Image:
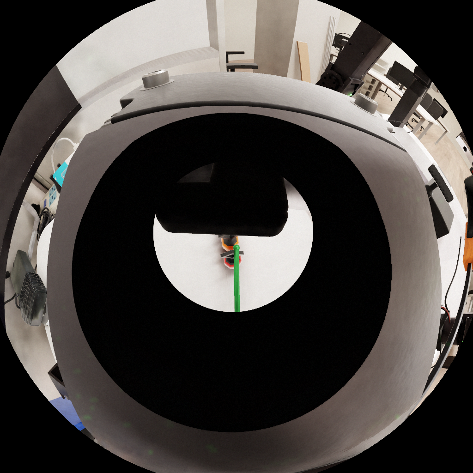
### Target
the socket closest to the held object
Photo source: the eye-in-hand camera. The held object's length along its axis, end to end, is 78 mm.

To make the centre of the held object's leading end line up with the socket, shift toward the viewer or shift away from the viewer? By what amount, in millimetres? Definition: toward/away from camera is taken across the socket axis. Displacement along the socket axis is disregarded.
Can't tell exactly from this view: probably between 5.0 mm away and 16.0 mm away. A closer look or another angle would help.
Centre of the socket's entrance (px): (229, 236)
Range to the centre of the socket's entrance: 14.5 cm
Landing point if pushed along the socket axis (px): (234, 232)
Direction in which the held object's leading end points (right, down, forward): [-0.01, -0.95, 0.32]
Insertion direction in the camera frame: [-0.14, -0.93, 0.33]
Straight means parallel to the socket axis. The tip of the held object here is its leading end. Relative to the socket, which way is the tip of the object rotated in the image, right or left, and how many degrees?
Right, 8 degrees
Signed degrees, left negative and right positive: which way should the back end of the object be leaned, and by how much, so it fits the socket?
+8°
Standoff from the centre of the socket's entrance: 10.0 mm
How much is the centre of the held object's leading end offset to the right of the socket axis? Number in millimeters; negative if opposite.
4.5
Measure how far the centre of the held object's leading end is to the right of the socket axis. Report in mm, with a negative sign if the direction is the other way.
4.5
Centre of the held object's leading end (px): (236, 244)
